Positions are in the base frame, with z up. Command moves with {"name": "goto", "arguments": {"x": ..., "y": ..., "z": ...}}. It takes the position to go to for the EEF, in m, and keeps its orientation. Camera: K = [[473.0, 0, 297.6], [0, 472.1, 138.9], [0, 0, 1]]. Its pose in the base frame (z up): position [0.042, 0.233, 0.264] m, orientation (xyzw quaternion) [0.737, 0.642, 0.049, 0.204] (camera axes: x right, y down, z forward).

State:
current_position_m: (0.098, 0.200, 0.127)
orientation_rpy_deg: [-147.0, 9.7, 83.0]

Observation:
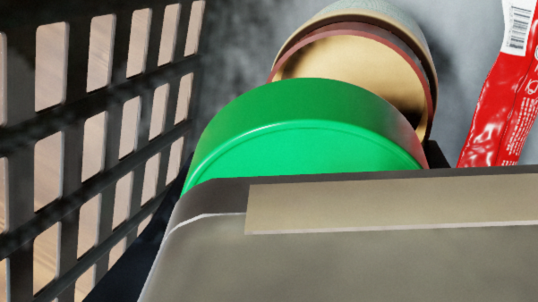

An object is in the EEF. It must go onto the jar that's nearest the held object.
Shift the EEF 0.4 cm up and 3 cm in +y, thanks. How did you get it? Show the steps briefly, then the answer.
Now at (0.098, 0.200, 0.127)
Move by (0.000, 0.030, 0.004)
x: 0.098 + 0.000 = 0.098
y: 0.200 + 0.030 = 0.230
z: 0.127 + 0.004 = 0.131
=> {"name": "goto", "arguments": {"x": 0.098, "y": 0.230, "z": 0.131}}

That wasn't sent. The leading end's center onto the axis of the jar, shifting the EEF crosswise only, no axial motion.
{"name": "goto", "arguments": {"x": 0.091, "y": 0.208, "z": 0.127}}
